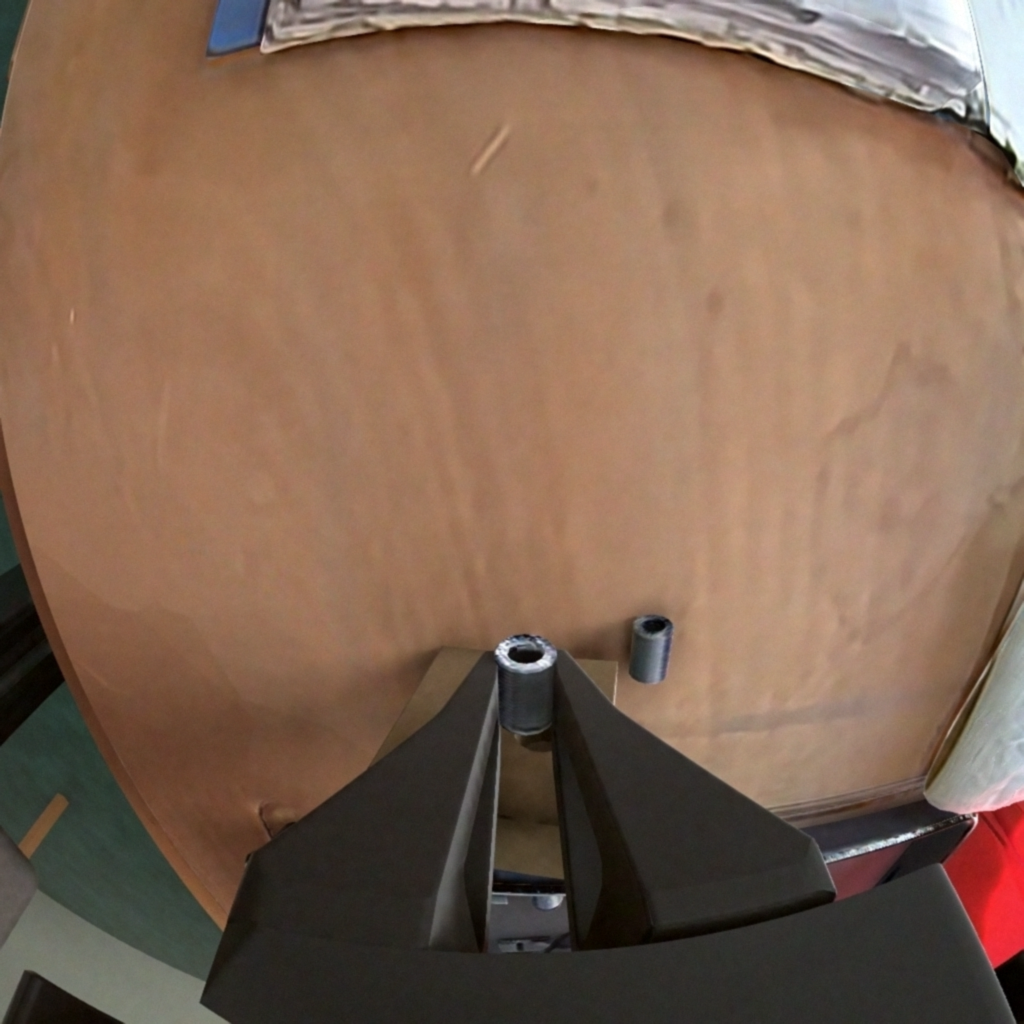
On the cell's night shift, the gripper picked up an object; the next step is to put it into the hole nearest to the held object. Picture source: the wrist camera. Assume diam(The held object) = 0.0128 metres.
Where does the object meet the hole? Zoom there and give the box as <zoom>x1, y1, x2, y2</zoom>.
<zoom>390, 600, 690, 900</zoom>
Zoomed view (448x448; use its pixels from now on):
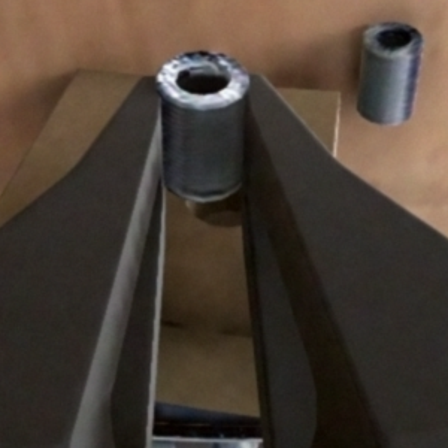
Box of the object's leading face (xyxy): [160, 144, 245, 204]
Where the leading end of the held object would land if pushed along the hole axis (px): [205, 244]
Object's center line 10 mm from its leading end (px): [202, 123]
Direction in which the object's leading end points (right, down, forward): [0.02, 0.92, 0.39]
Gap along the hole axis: 16.1 mm
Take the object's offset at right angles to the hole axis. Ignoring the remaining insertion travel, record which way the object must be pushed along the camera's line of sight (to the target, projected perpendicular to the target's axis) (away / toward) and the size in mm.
Away, 11.1 mm
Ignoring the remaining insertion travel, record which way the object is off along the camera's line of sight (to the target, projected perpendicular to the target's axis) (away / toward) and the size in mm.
Toward, 11.1 mm
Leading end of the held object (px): [202, 173]
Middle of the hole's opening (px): [228, 196]
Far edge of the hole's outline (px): [227, 168]
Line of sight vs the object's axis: 44°
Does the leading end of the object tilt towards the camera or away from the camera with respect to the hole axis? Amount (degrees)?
Away, 3°
